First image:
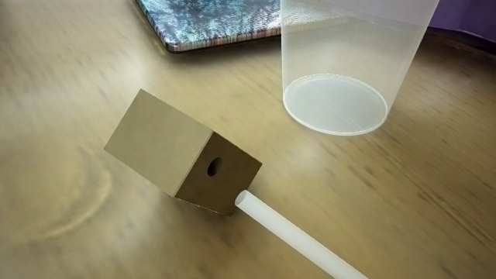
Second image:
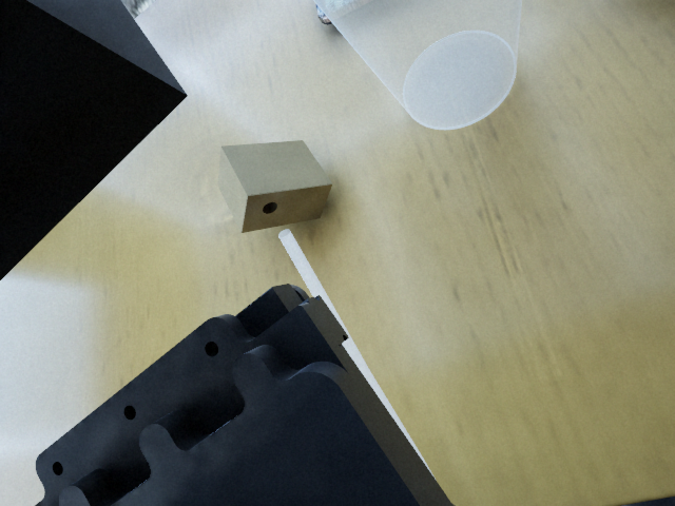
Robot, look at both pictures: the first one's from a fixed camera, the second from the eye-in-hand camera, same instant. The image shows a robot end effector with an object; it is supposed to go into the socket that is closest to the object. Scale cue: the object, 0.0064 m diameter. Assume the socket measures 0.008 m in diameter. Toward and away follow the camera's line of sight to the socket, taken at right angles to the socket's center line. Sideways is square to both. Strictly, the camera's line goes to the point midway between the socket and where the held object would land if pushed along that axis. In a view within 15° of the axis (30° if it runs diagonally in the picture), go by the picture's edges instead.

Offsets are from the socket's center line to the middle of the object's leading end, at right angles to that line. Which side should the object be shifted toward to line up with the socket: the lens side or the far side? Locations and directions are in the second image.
the lens side

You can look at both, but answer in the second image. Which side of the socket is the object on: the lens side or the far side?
the far side

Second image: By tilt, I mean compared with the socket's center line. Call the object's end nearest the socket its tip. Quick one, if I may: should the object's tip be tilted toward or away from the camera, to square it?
Away
